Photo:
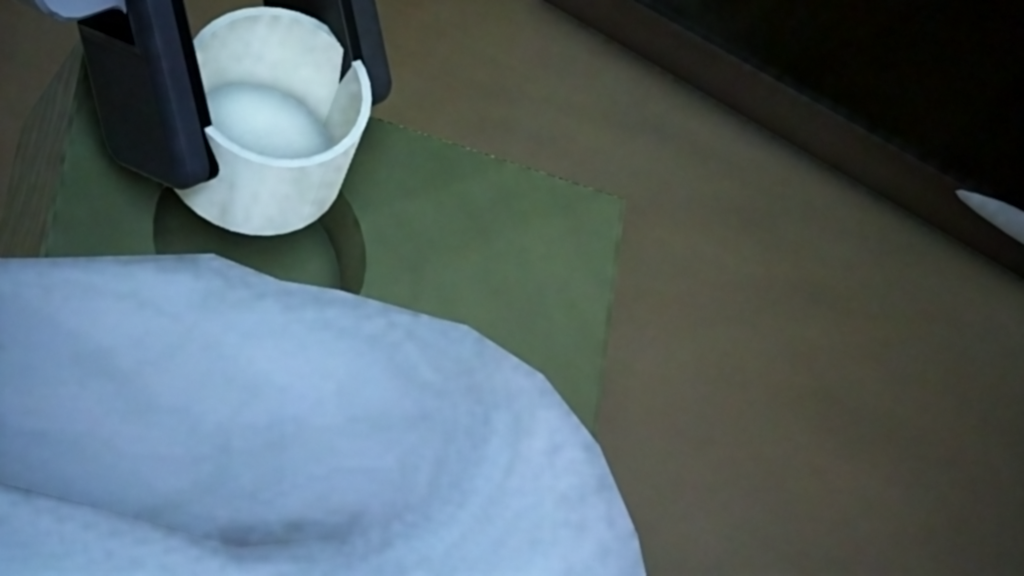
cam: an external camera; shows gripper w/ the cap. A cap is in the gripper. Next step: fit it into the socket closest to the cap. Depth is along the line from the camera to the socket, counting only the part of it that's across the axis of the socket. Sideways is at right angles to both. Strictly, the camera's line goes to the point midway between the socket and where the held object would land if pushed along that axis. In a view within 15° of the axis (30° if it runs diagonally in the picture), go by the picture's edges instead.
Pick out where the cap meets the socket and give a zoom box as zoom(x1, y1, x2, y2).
zoom(40, 0, 570, 530)
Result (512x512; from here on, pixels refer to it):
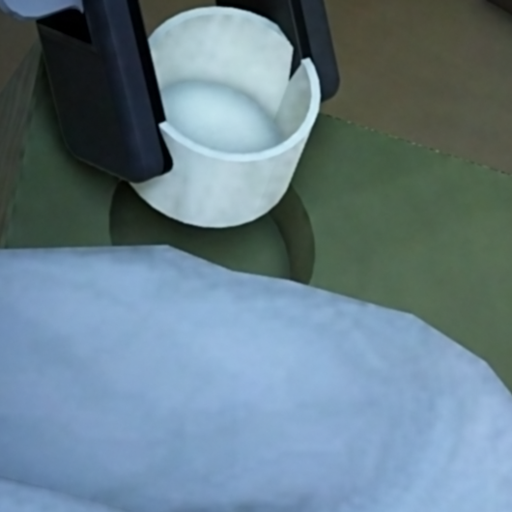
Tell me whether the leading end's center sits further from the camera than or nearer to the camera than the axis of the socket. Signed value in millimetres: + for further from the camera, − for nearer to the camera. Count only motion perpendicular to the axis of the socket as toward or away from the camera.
+5.5
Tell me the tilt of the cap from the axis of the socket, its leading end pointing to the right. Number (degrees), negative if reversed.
+11.4
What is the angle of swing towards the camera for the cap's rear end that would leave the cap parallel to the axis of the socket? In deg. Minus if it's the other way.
+1.2
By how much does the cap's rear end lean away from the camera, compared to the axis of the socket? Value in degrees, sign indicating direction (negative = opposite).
+1.2
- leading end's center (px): (204, 154)
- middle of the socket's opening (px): (213, 235)
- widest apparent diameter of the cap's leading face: 180 px
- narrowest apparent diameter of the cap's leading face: 146 px
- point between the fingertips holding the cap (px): (205, 126)
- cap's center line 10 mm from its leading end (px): (217, 116)
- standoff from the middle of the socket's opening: 6.5 mm
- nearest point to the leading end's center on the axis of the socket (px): (228, 218)
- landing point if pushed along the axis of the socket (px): (189, 172)
